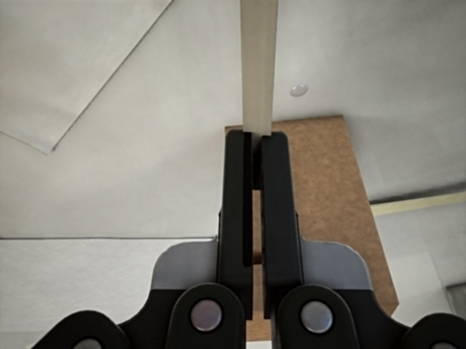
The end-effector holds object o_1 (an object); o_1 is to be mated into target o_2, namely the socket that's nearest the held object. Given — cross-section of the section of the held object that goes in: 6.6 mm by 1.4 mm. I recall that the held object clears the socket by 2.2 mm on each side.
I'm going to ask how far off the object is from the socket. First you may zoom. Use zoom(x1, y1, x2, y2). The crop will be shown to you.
zoom(140, 70, 370, 300)
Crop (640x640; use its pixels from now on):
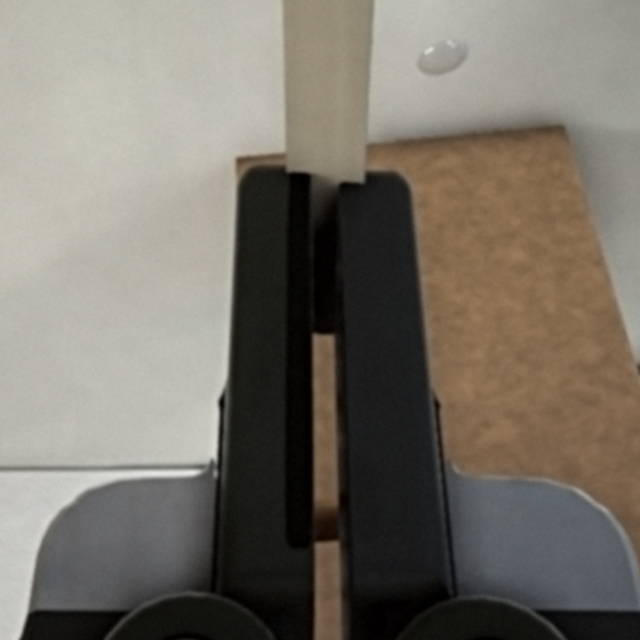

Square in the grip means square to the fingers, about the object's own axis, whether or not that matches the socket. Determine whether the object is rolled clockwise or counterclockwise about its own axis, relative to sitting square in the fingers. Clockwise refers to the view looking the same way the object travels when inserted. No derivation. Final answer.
Clockwise
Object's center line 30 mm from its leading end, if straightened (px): (296, 103)
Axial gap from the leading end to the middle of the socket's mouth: 33.7 mm

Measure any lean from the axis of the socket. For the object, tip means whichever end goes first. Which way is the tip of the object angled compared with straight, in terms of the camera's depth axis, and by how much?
Toward the camera, 3°

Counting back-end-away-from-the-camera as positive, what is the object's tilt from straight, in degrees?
3 degrees
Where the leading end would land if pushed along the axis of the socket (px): (341, 489)
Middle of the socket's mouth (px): (337, 519)
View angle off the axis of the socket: 26°

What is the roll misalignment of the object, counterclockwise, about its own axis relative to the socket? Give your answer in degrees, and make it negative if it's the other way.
-9

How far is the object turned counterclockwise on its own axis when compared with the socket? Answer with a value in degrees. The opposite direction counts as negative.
-9
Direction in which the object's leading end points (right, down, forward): [0.03, 0.66, 0.75]
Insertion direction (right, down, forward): [0.12, 0.62, 0.78]
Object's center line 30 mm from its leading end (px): (327, 87)

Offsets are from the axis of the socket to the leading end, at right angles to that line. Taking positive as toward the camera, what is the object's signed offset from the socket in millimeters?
-4.0 mm

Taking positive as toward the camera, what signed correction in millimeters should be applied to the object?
+4.0 mm

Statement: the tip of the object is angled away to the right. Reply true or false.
false

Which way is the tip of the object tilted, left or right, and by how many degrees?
Left, 5 degrees
